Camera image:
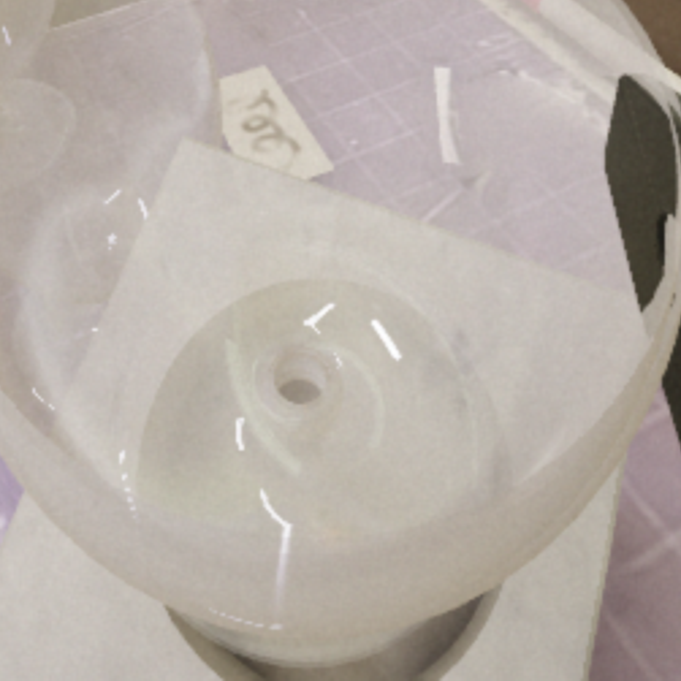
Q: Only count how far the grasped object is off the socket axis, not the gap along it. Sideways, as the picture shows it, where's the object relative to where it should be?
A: Too far left
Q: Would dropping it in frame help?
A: Yes
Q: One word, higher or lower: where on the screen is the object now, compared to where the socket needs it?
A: higher
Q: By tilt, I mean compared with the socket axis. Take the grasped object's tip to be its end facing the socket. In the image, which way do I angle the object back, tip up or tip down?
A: Tip up
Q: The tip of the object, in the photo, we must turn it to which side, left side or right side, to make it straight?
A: right
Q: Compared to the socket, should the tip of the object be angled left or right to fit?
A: Right.
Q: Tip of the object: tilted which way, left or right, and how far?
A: 5° to the left
